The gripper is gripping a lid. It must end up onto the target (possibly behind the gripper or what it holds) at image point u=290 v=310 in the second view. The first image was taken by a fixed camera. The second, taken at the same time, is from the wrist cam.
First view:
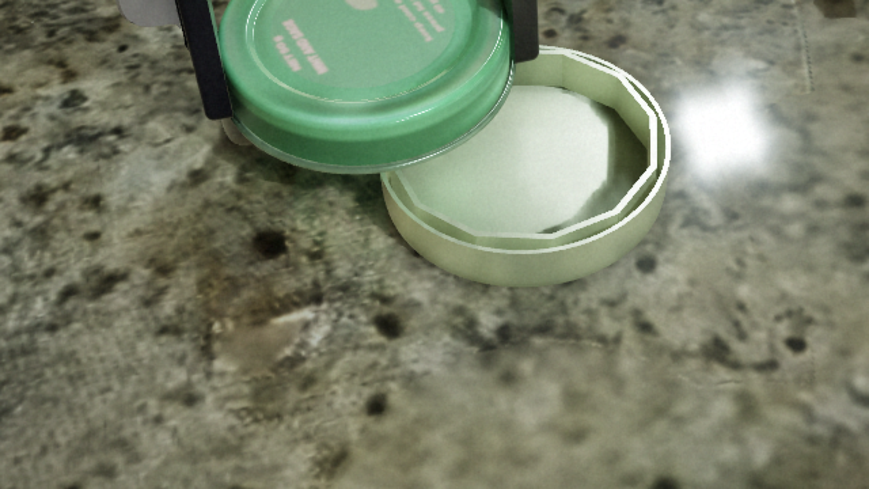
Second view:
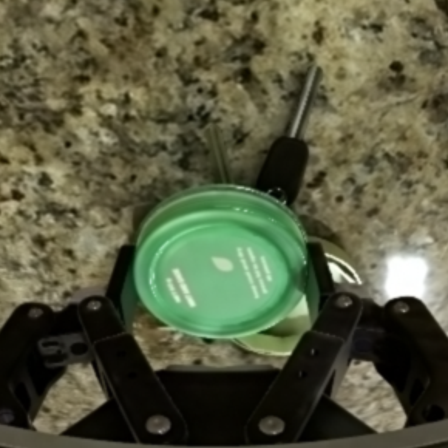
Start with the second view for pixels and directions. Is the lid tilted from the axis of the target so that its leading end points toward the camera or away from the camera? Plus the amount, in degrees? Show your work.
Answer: If it were straight, the lid would be seen about 37° from end-on
It's seen about 38° from end-on
Its rear end leans 38 - 37 = 1° away from the camera, so its leading end points toward the camera
Answer: 1° toward
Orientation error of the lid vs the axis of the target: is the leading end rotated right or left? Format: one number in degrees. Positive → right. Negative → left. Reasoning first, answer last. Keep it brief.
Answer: Leading end at x=221, y=258
10 mm back along its center line: x=220, y=274
If it were straight, that would be at x=220, y=273
The difference has a component of 0.3 px right
At about 2.54 px/mm, that's 0.3 / 2.54 = 0.1 mm
Its rear end leans asin(0.1 / 10) = 1° that way, so its leading end points left
Answer: -1
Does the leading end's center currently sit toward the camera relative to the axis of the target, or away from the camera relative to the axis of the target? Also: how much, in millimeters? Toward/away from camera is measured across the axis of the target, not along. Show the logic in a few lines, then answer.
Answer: The second view: leading end at x=221, y=258, target at x=290, y=310
The first view: leading end at x=368, y=66, target at x=523, y=136
Let g be the gap along the axis, d the offset away from the second view's camera, and s the offset to the right in the second view
s ≈ -28.3 mm
In the second view it looks -25.6 mm out along the axis: 0.7 g + 0.71 d + 0.07 s = -25.6
In the first view it looks 18.1 mm out along the axis: 0.71 g - 0.67 d + 0.22 s = 18.1
Solving: g = 1.5 mm, d = -34.7 mm
Answer: 34.7 mm toward
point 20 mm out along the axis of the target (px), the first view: x=521, y=71
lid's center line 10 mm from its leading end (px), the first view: x=363, y=35
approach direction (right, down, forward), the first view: [0.07, 0.64, 0.76]
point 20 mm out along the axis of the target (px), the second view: x=295, y=341
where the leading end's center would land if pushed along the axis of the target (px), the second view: x=221, y=256
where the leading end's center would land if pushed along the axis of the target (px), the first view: x=368, y=71
